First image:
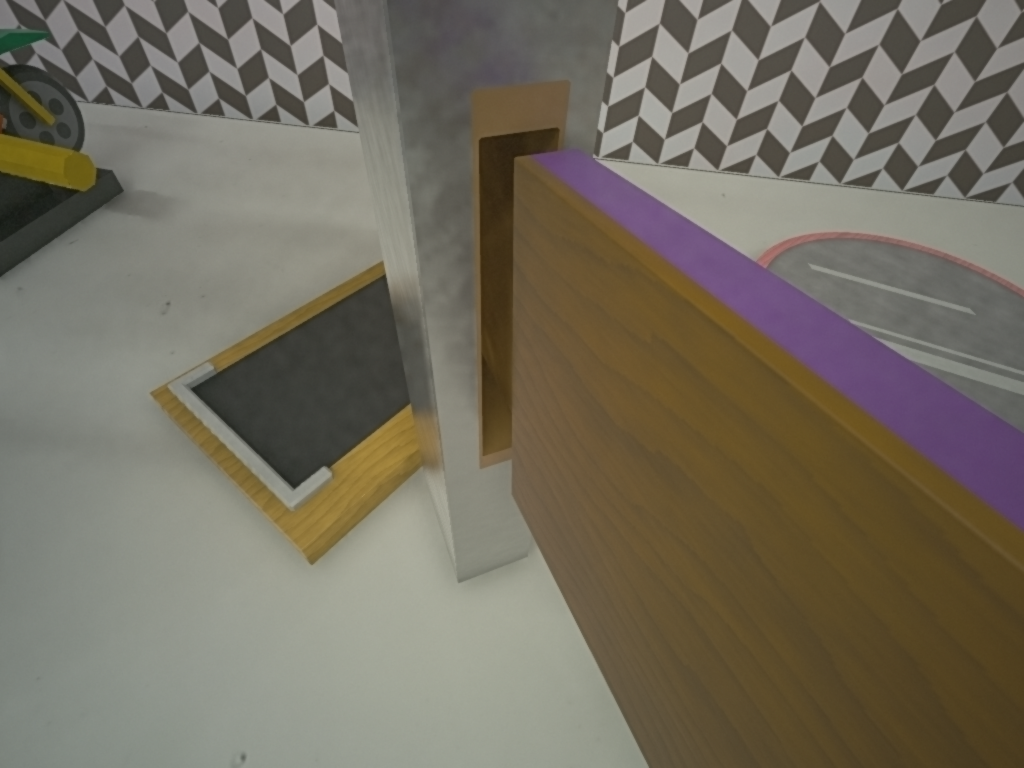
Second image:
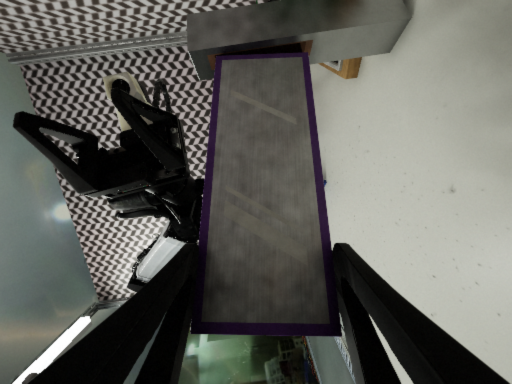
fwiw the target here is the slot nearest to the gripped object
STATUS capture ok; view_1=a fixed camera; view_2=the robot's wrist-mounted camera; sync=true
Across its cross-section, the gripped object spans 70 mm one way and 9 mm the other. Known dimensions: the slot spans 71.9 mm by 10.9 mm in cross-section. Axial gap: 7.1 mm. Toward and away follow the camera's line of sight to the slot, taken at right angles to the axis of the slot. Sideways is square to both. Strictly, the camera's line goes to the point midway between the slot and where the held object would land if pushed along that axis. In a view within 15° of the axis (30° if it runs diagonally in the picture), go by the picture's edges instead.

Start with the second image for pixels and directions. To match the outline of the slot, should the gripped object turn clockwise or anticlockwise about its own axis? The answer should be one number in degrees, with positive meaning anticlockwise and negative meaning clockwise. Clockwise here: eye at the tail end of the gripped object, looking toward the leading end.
1
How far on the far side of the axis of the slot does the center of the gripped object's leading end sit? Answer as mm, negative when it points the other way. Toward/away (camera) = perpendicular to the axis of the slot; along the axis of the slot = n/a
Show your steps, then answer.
The second image: leading end at (261, 59), slot at (260, 55)
The first image: leading end at (535, 365), slot at (510, 339)
Let g be the gap along the axis, d the offset away from the second image's camera, and s the offset to the right in the second image
s ≈ 0.6 mm
In the second image it looks 2.8 mm out along the axis: 0.61 g + 0.8 d = 2.8
In the first image it looks 6.1 mm out along the axis: 0.76 g - 0.16 d + 0.63 s = 6.1
Solving: g = 7.1 mm, d = -1.9 mm
Answer: -1.9
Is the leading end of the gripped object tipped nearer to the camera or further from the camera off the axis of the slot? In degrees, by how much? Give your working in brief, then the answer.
Leading end at (261, 59)
50 mm back along its center line: (262, 111)
If it were straight, that would be at (271, 111)
The difference has a component of 1.8 px nearer to the camera
At about 0.99 px/mm, that's 1.8 / 0.99 = 1.8 mm
Its tail end leans asin(1.8 / 50) = 2° that way, so its leading end points further from the camera
Answer: 2° further
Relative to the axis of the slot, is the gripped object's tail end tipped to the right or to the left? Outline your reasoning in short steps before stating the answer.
Leading end at (261, 59)
50 mm back along its center line: (262, 111)
If it were straight, that would be at (271, 111)
The difference has a component of 8.8 px to the left
At about 1.44 px/mm, that's 8.8 / 1.44 = 6.1 mm
Its tail end leans asin(6.1 / 50) = 7° that way, so its leading end points to the right
Answer: left
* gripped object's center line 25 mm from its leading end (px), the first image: (612, 474)
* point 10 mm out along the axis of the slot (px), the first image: (532, 379)
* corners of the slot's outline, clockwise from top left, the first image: (478, 137), (560, 126), (526, 442), (482, 456)
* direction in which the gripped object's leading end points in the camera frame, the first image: [-0.39, -0.63, 0.68]
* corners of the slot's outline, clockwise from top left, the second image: (214, 55), (306, 41), (303, 55), (217, 68)
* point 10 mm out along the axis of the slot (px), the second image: (261, 64)
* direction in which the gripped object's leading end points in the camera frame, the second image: [0.00, -0.95, 0.32]
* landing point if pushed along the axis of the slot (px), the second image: (260, 53)
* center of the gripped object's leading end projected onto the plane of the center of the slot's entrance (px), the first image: (519, 338)
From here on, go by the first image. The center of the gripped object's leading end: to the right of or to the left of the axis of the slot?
right
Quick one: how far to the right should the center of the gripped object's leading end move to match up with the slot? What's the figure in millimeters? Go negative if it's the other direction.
-1.7
